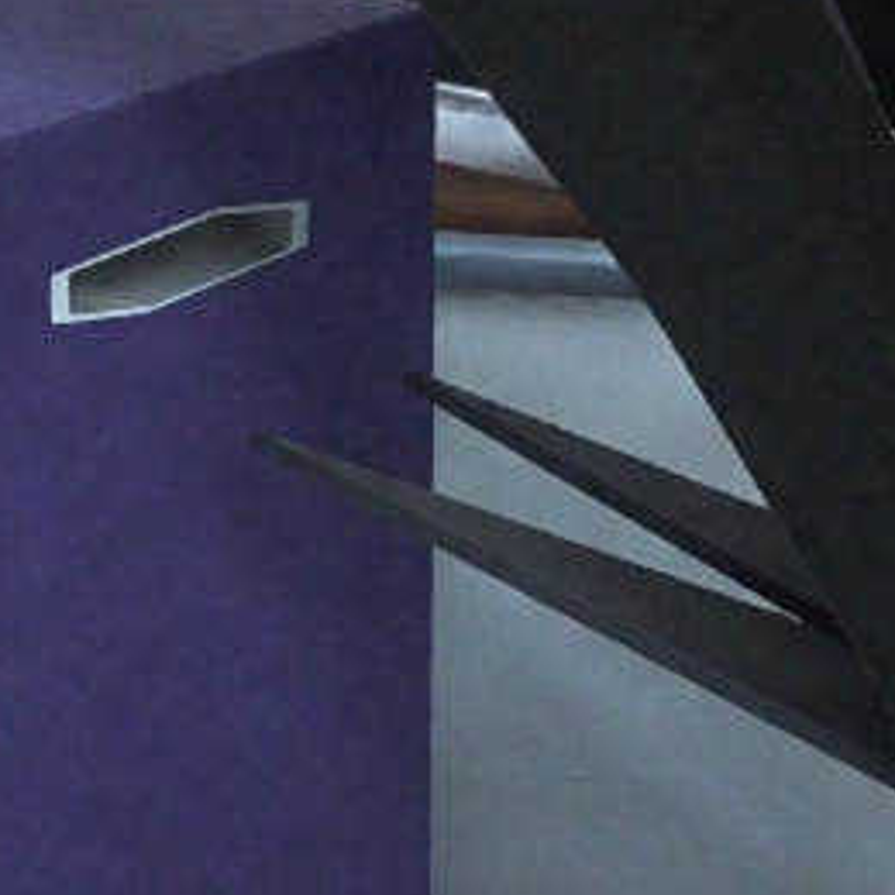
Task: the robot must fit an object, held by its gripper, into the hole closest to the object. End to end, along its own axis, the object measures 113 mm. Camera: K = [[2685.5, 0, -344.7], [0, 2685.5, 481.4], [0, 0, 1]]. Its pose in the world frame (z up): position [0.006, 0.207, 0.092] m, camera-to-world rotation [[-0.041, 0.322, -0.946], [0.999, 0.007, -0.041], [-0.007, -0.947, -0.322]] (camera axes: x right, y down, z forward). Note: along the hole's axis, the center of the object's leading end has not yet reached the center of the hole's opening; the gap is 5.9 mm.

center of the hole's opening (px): (183, 260)
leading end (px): (329, 406)
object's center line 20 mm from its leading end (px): (623, 540)
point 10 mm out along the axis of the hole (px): (317, 296)
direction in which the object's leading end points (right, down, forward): [-0.58, -0.37, 0.73]
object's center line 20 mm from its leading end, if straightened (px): (626, 499)
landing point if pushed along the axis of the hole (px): (253, 382)
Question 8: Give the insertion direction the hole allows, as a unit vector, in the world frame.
[-0.80, -0.60, 0.00]
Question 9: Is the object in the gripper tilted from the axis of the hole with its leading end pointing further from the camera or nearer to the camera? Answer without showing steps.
nearer
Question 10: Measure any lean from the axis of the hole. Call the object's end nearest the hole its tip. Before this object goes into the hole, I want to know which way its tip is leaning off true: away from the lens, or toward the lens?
Toward the lens
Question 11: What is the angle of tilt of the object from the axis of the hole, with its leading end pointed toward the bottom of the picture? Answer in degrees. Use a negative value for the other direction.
-6
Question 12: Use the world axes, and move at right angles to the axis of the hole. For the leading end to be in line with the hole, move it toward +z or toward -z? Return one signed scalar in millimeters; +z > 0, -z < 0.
8.4
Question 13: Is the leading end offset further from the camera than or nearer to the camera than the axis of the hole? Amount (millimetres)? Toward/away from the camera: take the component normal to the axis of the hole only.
8.9 mm further
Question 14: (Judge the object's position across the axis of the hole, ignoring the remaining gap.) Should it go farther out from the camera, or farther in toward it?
Farther in toward the camera, 8.9 mm.
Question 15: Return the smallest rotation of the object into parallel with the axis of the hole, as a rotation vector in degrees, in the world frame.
[4, -5, -1]
